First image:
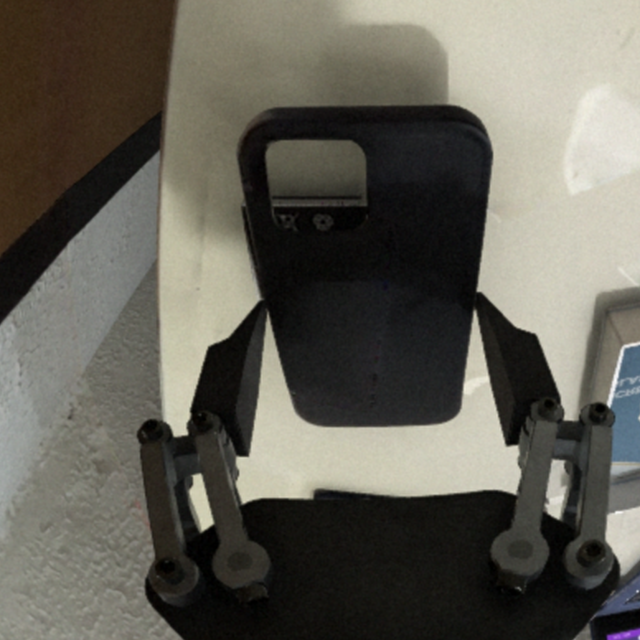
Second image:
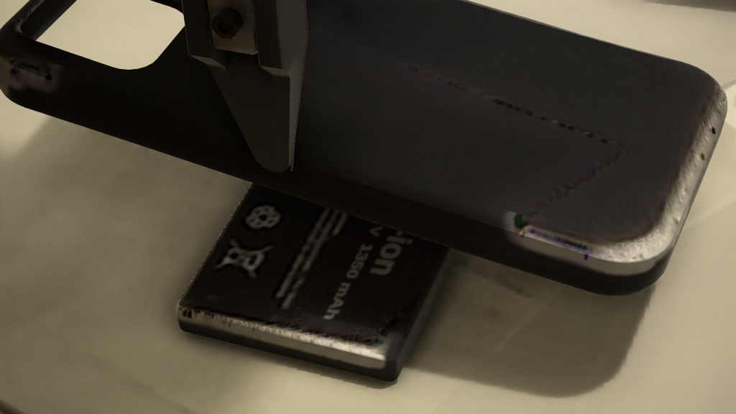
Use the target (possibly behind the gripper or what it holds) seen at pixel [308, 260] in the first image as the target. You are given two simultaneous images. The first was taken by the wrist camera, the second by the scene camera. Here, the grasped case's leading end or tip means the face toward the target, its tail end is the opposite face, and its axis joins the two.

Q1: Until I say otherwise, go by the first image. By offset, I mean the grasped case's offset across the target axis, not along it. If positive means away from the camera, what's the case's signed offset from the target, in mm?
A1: -5.6 mm
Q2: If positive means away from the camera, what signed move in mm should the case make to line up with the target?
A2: +5.6 mm
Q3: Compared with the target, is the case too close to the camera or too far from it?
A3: Too close
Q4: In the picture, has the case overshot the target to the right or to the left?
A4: It has overshot to the right.
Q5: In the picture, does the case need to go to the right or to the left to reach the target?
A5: It needs to go to the left.
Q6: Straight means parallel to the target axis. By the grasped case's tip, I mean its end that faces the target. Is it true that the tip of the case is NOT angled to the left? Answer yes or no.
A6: no
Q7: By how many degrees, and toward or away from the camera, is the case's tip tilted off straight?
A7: 7 degrees, toward the camera.
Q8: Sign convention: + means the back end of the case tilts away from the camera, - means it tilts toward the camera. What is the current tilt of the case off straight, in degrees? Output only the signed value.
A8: +7
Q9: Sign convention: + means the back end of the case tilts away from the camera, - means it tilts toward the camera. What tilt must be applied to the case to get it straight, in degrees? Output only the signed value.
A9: -7
